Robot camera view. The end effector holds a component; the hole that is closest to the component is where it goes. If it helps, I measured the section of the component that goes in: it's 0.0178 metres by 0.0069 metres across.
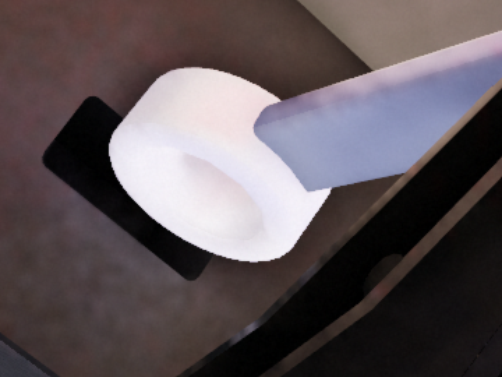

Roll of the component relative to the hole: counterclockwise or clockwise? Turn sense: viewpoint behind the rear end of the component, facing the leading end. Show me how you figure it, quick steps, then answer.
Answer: Across its leading end, its midline runs from (124, 147) to (201, 217)
Matched to the hole, that would run from (123, 149) to (202, 215)
So it's rolled about 2° clockwise
=> clockwise
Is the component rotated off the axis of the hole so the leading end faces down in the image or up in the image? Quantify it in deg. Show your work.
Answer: Leading end at (163, 183)
30 mm back along its center line: (387, 124)
If it were straight, that would be at (367, 155)
The difference has a component of 27.9 px up in the image
At about 14.13 px/mm, that's 27.9 / 14.13 = 2.0 mm
Its rear end leans asin(2.0 / 30) = 4° that way, so its leading end points down in the image
=> down, 4 deg
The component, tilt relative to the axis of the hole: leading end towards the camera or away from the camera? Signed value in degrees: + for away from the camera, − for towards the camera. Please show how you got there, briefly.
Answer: Leading end at (163, 183)
30 mm back along its center line: (387, 124)
If it were straight, that would be at (367, 155)
The difference has a component of 25.7 px away from the camera
At about 11.25 px/mm, that's 25.7 / 11.25 = 2.3 mm
Its rear end leans asin(2.3 / 30) = 4° that way, so its leading end points towards the camera
=> -4
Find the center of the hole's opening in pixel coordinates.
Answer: (142, 189)
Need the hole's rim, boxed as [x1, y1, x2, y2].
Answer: [38, 89, 238, 287]
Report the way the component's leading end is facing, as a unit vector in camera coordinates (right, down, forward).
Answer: [-0.62, 0.23, 0.75]
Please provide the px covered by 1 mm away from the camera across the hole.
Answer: 10.1
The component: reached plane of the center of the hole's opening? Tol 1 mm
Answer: no
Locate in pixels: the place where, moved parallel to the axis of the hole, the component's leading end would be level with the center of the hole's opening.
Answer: (143, 186)
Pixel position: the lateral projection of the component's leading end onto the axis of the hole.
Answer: (163, 186)
